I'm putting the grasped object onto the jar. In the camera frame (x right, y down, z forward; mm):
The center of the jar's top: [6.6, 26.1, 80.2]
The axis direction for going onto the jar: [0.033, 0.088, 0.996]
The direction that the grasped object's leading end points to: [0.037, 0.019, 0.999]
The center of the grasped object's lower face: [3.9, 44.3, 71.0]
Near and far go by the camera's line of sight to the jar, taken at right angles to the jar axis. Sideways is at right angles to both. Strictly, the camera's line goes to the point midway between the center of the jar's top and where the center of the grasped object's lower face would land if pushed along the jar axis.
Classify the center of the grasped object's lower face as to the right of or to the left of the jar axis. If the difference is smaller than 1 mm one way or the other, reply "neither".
Left
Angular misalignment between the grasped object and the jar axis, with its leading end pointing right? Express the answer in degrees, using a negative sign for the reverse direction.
0.6
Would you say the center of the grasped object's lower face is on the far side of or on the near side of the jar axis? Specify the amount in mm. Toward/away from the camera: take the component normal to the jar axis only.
Far side, 18.6 mm
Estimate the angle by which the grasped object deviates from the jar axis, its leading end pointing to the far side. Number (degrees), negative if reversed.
-3.9
